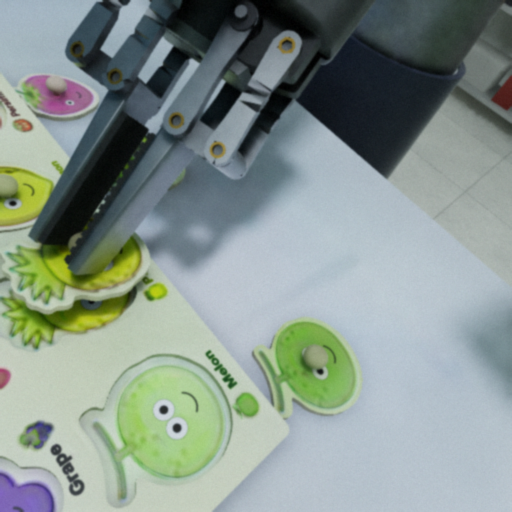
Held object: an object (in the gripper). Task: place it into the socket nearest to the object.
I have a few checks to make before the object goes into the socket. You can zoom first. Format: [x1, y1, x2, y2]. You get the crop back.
[0, 140, 250, 390]
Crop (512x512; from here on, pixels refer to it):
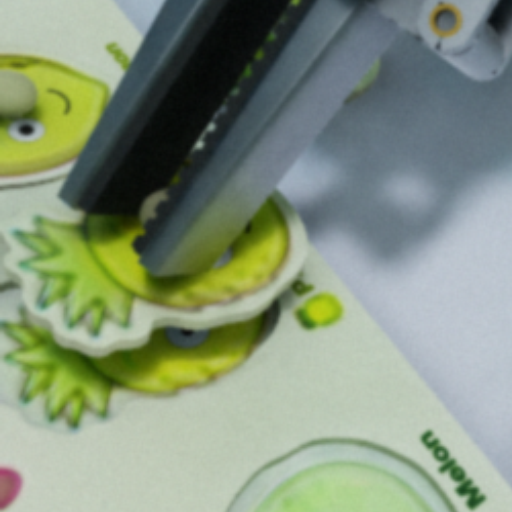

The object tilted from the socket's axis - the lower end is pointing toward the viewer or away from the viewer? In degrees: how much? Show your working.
Lower end at (164, 249)
10 mm back along its center line: (168, 219)
If it were straight, that would be at (164, 221)
The difference has a component of 2.2 px away from the viewer
At about 3.64 px/mm, that's 2.2 / 3.64 = 0.6 mm
Its rear end leans asin(0.6 / 10) = 3° that way, so its lower end points toward the viewer
Answer: 3° toward

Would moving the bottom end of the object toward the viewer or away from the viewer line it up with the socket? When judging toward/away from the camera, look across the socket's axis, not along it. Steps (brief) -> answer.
Lower end at (164, 249), socket at (134, 310)
Gap along the axis ≈ 14.3 mm
Pushed straight in, it lands at (164, 286)
Its miss has a component of 23.4 px away from the viewer
Scale that way ≈ 3.59 px/mm
Offset = 23.4 / 3.59 = 6.5 mm
Answer: toward
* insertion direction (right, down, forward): [-0.31, 0.61, 0.73]
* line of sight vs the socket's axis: 33°
